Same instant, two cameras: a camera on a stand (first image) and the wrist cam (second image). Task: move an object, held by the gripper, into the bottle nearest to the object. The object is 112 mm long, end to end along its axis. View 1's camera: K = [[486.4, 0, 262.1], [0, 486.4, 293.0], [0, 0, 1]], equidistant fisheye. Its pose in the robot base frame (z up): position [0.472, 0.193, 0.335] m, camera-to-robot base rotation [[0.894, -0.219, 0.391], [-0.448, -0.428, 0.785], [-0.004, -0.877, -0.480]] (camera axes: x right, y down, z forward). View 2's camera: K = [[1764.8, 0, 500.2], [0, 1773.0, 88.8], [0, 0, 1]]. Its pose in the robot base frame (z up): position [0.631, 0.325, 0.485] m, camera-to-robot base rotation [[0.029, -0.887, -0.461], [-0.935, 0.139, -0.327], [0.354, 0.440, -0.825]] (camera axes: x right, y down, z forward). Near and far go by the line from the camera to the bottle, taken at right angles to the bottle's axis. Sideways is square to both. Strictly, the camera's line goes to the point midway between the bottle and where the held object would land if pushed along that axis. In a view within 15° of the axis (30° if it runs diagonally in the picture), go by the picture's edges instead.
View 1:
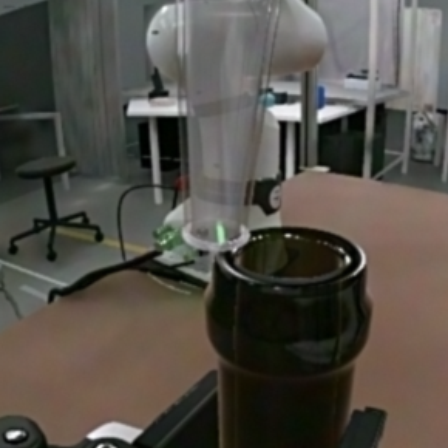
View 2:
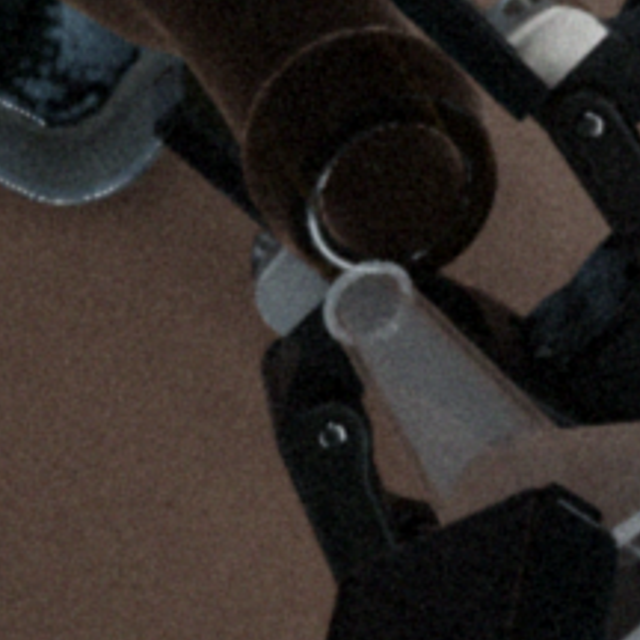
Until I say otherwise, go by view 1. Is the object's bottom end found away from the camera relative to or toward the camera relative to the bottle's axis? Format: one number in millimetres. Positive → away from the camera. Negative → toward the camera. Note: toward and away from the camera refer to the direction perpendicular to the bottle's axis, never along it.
-0.6
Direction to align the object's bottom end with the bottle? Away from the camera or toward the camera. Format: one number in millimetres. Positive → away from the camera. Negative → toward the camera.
0.6
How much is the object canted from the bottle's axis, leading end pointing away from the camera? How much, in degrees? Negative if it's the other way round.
3
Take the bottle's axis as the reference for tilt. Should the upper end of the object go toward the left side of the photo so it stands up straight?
Yes
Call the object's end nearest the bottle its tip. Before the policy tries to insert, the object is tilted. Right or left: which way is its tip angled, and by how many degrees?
Left, 5 degrees
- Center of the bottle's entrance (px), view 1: [290, 253]
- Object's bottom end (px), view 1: [215, 237]
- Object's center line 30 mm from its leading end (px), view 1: [223, 70]
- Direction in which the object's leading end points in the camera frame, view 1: [-0.08, 0.85, 0.52]
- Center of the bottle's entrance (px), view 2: [397, 196]
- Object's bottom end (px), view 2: [366, 300]
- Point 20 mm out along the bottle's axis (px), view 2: [448, 278]
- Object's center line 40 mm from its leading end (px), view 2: [498, 474]
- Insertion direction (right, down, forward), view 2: [-0.35, -0.44, 0.83]
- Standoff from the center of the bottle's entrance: 3.6 mm
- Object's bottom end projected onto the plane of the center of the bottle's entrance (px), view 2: [358, 285]
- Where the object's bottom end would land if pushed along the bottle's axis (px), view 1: [216, 255]
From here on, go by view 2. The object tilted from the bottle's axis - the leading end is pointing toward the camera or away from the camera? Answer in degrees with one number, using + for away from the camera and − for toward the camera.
1
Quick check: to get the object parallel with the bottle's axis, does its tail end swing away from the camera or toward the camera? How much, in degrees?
Away, 1°
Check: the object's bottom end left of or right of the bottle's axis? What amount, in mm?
Left, 10.1 mm
